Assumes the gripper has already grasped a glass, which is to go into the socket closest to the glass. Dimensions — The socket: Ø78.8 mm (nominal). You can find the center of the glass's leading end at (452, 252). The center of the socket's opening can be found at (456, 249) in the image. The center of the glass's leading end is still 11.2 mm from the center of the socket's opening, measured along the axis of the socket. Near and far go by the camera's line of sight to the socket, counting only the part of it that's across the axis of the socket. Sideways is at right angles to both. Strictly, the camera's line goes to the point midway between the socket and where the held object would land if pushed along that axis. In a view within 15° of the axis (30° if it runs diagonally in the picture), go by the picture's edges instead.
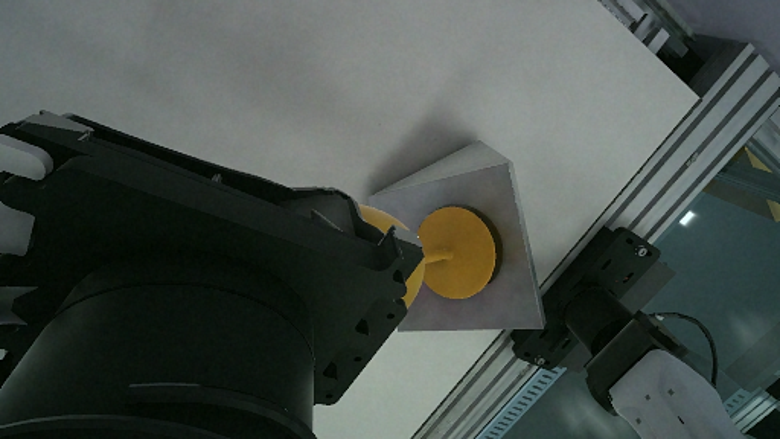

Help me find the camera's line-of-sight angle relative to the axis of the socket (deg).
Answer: 24°
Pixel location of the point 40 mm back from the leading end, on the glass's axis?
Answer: (425, 257)
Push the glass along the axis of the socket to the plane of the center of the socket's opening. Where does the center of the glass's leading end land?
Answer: (456, 249)
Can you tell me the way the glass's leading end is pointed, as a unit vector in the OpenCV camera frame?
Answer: [0.63, -0.02, 0.78]
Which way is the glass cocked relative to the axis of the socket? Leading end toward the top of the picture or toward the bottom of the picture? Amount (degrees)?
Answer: Down, 10°
